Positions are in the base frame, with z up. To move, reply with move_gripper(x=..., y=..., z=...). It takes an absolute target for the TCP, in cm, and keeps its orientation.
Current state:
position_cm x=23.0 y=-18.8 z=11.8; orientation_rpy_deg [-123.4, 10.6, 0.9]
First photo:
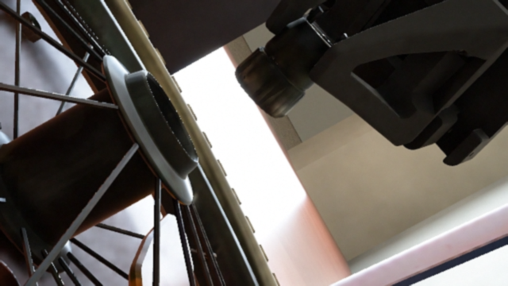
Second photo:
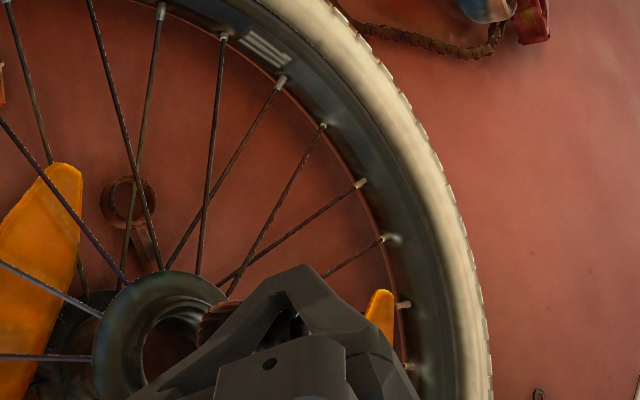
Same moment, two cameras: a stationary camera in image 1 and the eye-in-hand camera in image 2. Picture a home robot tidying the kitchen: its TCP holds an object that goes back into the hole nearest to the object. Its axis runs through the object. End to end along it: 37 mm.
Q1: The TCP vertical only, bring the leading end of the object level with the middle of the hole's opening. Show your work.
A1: Now at x=23.0 y=-18.8 z=11.8
Move by x=0.0 y=0.0 z=-2.9
x: 23.0 + 0.0 = 23.0
y: -18.8 + 0.0 = -18.8
z: 11.8 - 2.9 = 8.9
=> move_gripper(x=23.0, y=-18.8, z=8.9)
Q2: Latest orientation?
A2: [-123.4, 10.6, 0.9]
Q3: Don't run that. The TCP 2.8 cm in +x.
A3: move_gripper(x=25.8, y=-18.8, z=11.8)
